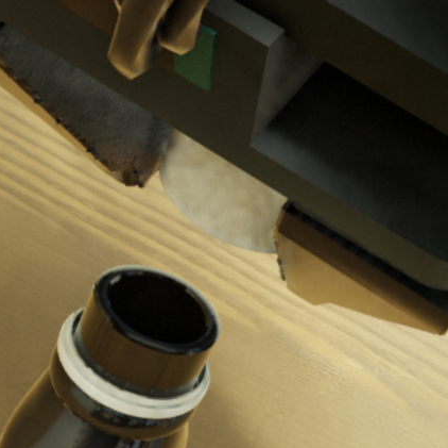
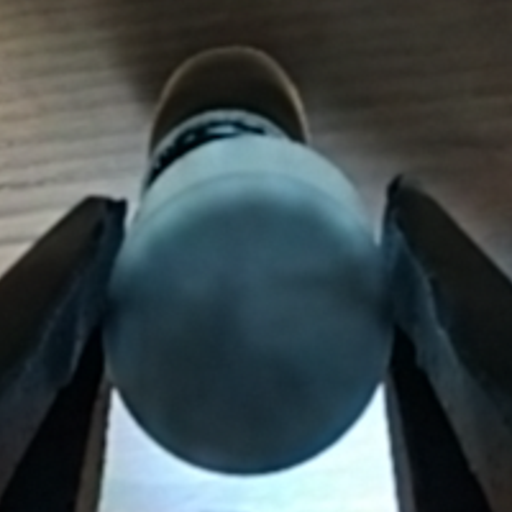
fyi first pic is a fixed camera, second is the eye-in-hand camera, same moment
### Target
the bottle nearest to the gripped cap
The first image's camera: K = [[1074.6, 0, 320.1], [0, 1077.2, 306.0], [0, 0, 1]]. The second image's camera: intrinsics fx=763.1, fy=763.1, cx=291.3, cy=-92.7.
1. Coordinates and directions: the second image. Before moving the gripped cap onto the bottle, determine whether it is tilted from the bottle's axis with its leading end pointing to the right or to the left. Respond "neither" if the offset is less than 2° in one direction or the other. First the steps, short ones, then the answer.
Leading end at [251, 264]
10 mm back along its center line: [250, 301]
If it were straight, that would be at [249, 288]
The difference has a component of 1.2 px to the right
At about 9.64 px/mm, that's 1.2 / 9.64 = 0.1 mm
Its rear end leans asin(0.1 / 10) = 1° that way, so its leading end points to the left
So: neither

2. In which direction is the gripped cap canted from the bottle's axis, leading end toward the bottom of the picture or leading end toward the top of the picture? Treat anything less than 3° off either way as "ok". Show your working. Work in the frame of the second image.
Leading end at [251, 264]
10 mm back along its center line: [250, 301]
If it were straight, that would be at [249, 288]
The difference has a component of 12.4 px toward the bottom of the picture
At about 10.43 px/mm, that's 12.4 / 10.43 = 1.2 mm
Its rear end leans asin(1.2 / 10) = 7° that way, so its leading end points toward the top of the picture
So: up
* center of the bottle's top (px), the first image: [159, 306]
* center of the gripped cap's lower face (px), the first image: [244, 192]
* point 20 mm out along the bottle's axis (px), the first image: [198, 220]
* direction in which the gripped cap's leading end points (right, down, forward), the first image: [-0.38, 0.68, 0.62]
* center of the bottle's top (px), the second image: [220, 214]
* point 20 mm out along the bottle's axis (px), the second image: [211, 243]
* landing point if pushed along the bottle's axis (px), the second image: [255, 216]
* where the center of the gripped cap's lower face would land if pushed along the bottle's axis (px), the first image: [182, 322]
